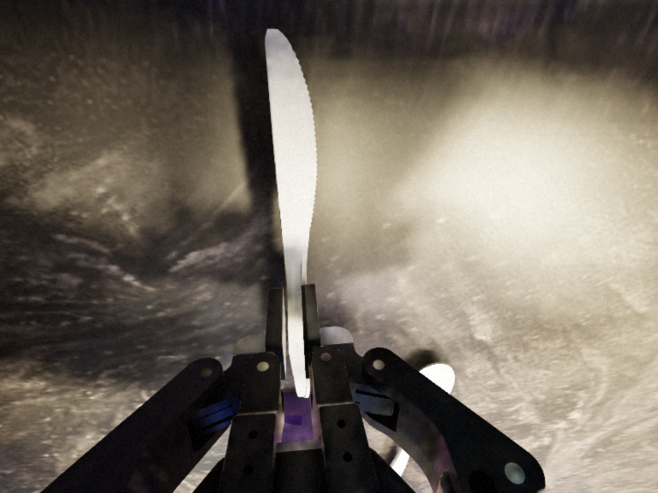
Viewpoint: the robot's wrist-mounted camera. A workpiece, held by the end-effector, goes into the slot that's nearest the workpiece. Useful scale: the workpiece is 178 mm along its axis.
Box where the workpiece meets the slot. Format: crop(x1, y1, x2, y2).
crop(230, 330, 350, 450)
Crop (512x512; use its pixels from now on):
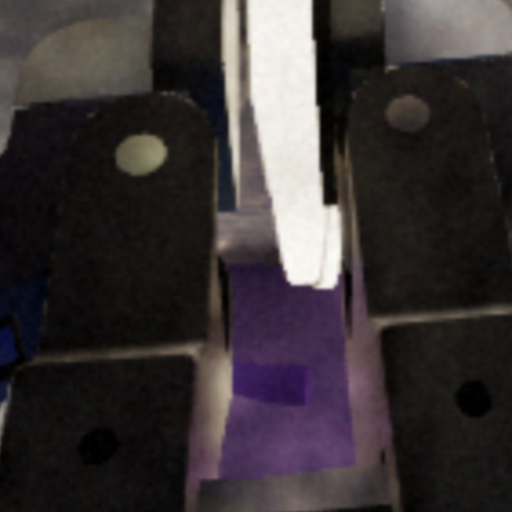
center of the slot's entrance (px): [264, 384]
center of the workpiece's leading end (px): [311, 279]
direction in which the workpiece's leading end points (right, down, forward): [-0.01, 0.88, 0.48]
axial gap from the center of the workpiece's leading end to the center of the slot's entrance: 23.6 mm
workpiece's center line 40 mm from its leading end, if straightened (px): [348, 53]
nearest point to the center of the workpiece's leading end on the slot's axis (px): [281, 269]
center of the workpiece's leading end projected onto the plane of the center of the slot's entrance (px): [293, 394]
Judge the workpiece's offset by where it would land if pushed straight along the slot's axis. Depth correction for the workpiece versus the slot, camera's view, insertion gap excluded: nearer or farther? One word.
farther
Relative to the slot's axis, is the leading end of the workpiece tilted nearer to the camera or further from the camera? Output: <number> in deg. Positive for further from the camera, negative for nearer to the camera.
+2
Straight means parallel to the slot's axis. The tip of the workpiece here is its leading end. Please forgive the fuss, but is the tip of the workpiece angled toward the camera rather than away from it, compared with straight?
No
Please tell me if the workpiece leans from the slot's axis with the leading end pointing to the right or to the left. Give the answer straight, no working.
right
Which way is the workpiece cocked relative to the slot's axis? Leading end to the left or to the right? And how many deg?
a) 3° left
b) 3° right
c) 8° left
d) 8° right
d
